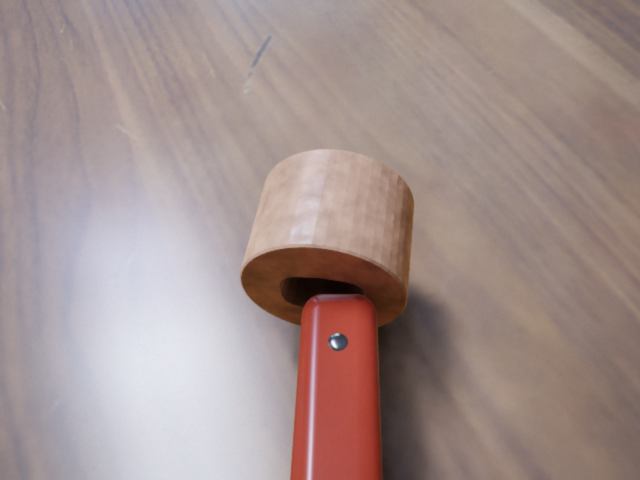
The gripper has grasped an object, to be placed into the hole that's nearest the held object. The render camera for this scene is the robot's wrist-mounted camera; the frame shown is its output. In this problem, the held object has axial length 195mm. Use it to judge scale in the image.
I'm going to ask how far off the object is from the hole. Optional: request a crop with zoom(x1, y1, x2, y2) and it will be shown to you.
zoom(200, 210, 430, 440)
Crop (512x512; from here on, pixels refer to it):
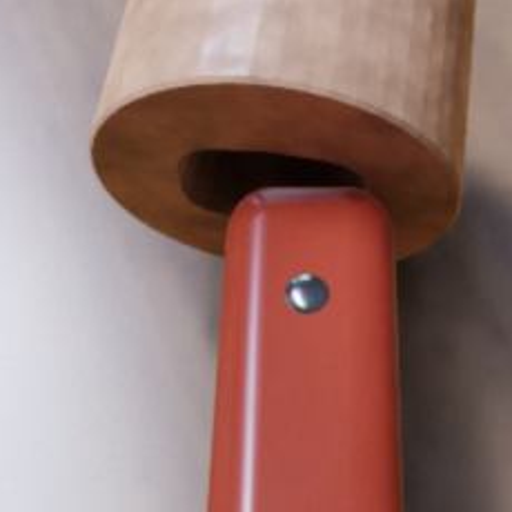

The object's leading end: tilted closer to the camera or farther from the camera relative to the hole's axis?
farther

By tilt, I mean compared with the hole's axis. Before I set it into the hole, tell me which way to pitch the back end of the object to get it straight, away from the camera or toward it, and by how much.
Away from the camera by 5°

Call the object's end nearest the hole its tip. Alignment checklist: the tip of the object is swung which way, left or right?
left

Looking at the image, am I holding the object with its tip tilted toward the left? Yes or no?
Yes

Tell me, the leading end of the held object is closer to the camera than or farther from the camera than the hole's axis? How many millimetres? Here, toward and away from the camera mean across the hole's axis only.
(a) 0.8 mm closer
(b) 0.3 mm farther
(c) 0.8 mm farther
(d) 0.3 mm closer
a

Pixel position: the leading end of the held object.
(311, 201)

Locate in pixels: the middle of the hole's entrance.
(272, 187)

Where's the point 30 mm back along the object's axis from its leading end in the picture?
(305, 484)

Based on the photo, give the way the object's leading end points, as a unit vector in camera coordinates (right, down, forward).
[0.04, -0.77, 0.64]

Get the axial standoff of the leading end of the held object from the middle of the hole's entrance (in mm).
1.3 mm

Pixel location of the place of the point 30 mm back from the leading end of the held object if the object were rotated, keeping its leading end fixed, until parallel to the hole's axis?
(267, 489)

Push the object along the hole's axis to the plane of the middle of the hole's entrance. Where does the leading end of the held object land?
(312, 190)
